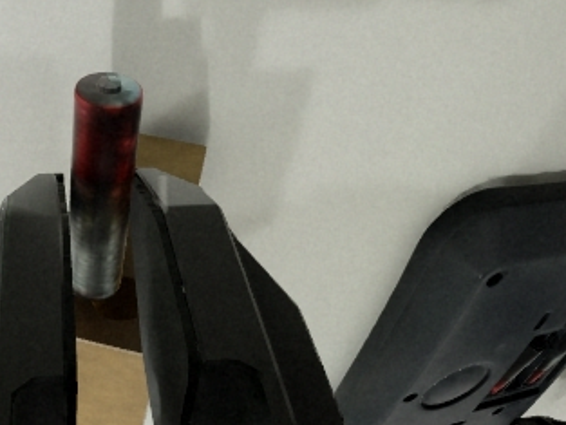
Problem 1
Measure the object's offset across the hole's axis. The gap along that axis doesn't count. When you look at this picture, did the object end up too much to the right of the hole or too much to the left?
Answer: left
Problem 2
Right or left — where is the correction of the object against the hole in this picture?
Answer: Right
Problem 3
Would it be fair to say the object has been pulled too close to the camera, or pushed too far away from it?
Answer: pushed
